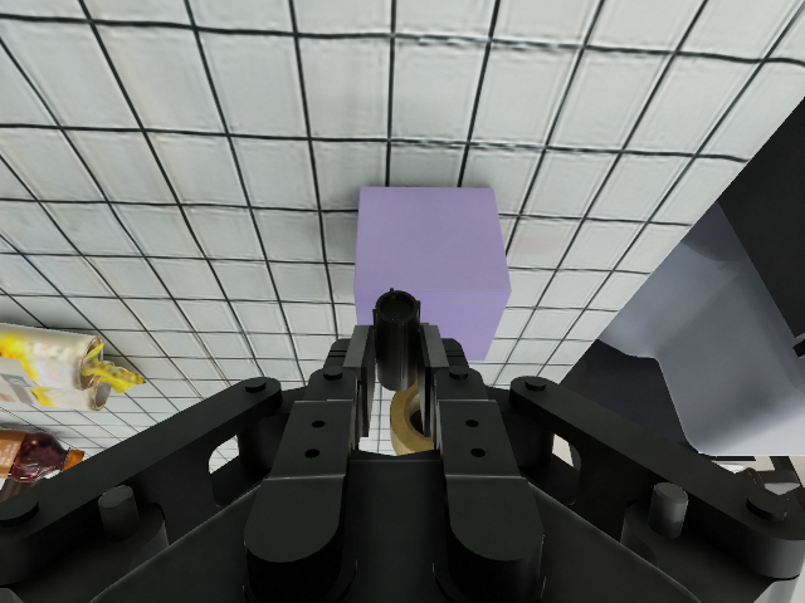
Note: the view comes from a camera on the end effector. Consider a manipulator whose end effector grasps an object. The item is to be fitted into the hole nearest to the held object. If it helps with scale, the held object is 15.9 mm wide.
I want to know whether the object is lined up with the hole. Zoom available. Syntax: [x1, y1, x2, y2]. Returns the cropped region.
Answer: [290, 260, 530, 500]
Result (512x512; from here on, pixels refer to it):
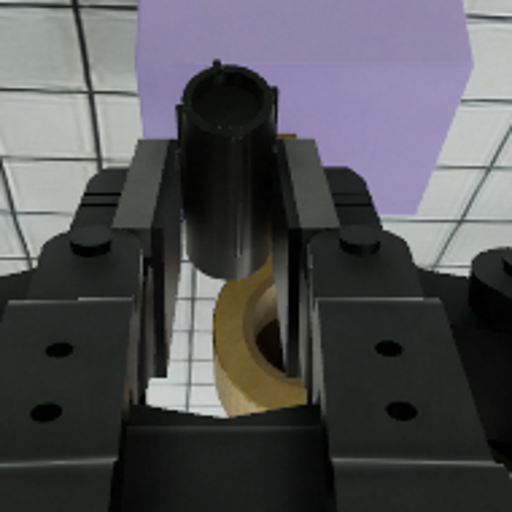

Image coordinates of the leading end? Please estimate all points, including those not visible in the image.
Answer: [228, 241]

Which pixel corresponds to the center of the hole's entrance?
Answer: [305, 325]

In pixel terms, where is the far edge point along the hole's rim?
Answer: [308, 275]

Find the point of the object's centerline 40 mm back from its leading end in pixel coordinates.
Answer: [227, 106]

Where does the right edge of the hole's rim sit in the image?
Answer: [358, 330]

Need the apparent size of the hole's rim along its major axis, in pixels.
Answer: 108 px

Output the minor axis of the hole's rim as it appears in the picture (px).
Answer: 101 px

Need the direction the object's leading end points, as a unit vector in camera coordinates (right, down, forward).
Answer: [-0.01, 0.63, 0.78]

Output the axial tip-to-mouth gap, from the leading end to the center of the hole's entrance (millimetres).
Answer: 25 mm

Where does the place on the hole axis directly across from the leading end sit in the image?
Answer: [315, 274]

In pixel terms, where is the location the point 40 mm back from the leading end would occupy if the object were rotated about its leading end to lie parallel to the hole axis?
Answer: [228, 125]

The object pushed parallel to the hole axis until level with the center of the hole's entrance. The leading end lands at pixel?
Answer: [228, 295]

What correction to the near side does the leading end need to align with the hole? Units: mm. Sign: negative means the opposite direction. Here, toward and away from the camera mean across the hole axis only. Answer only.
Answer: 5

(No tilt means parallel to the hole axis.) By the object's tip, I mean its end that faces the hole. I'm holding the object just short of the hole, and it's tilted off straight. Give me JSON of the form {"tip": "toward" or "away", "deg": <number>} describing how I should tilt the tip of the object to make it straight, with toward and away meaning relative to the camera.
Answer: {"tip": "away", "deg": 5}

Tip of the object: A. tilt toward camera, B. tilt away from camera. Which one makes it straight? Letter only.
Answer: B
